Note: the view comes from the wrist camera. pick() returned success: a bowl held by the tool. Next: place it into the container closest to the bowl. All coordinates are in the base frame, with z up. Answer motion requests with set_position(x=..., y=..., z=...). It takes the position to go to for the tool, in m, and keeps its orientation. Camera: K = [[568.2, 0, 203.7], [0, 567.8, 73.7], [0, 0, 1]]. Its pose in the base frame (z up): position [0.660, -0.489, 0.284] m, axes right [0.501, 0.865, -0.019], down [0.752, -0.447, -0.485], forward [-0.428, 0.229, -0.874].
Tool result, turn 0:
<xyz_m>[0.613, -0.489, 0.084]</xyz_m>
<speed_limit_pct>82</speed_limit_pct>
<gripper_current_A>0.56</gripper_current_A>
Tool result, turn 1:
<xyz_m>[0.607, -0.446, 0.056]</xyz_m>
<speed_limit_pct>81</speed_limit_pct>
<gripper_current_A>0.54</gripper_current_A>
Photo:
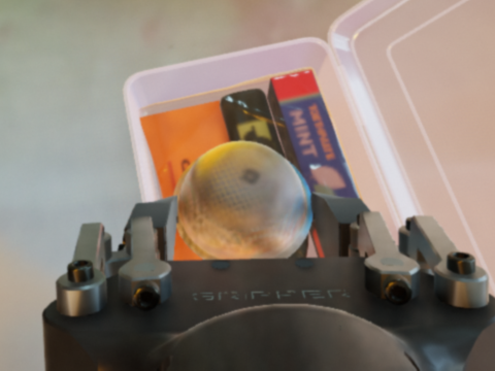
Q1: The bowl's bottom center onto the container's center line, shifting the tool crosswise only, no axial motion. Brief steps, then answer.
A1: Now at [0.607, -0.446, 0.056]
Move by [0.002, 0.013, 0.000]
x: 0.607 + 0.002 = 0.609
y: -0.446 + 0.013 = -0.433
z: 0.056 + 0.000 = 0.056
Final answer: set_position(x=0.609, y=-0.433, z=0.056)
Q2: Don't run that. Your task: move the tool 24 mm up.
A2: set_position(x=0.607, y=-0.446, z=0.080)
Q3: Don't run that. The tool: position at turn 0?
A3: [0.613, -0.489, 0.084]
